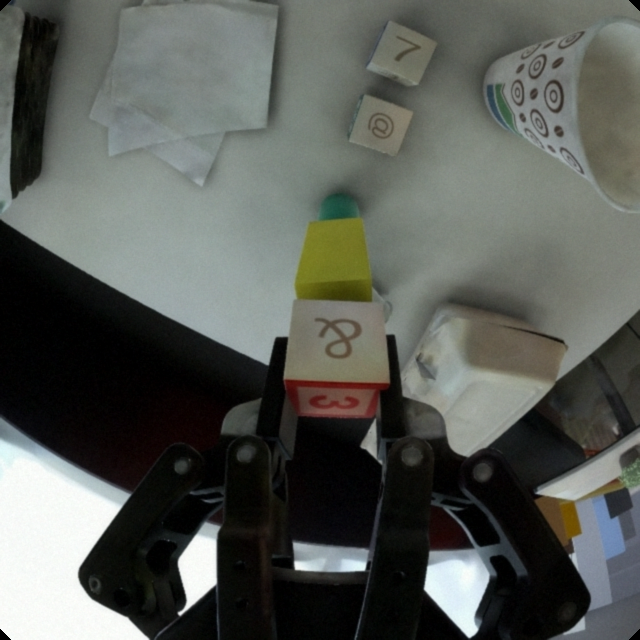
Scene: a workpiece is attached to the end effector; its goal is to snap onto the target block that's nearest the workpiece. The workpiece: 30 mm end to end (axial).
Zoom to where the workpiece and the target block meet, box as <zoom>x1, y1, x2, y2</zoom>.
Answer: <zoom>250, 260, 450, 460</zoom>
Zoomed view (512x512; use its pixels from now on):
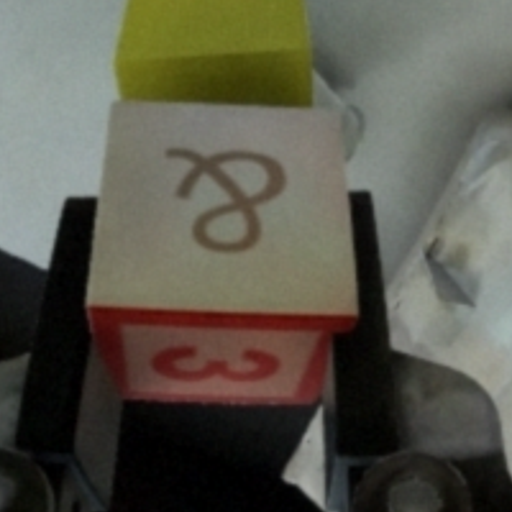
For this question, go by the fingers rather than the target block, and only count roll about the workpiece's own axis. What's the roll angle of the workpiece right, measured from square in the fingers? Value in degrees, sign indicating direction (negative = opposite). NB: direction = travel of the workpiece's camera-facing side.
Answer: 7
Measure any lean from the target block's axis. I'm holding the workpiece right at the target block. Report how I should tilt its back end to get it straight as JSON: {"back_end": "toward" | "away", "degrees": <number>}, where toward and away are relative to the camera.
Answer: {"back_end": "toward", "degrees": 12}
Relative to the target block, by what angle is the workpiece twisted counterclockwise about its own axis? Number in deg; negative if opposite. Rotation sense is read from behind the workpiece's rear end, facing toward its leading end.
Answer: -9
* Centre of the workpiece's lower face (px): (219, 170)
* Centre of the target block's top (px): (220, 133)
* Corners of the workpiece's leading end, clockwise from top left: (110, 97), (340, 107), (307, 228), (121, 220)
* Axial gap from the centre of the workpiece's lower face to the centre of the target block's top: 0.80 cm
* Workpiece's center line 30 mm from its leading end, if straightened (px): (213, 339)
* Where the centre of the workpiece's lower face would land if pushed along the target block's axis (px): (221, 135)
